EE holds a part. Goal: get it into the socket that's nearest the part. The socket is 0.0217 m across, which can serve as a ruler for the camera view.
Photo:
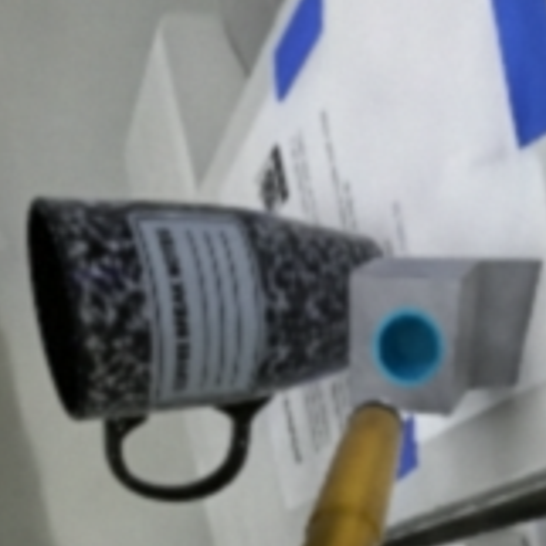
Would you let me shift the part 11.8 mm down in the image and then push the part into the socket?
No. That move goes the wrong way. Swing the part's back end 11° left, pivoting on its leading end. Shift the part 11.8 mm up in the image. Then guide it straight in.
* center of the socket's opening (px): (407, 348)
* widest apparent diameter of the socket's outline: 66 px
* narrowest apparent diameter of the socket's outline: 59 px
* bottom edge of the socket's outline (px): (405, 380)
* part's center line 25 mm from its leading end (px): (373, 436)
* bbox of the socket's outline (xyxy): [378, 314, 438, 380]
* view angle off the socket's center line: 21°
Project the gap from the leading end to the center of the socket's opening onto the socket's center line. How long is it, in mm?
Hard to tell at this size: about 21 to 51 mm. A closer look would settle it.
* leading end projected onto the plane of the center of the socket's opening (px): (403, 382)
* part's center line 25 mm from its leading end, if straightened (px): (359, 432)
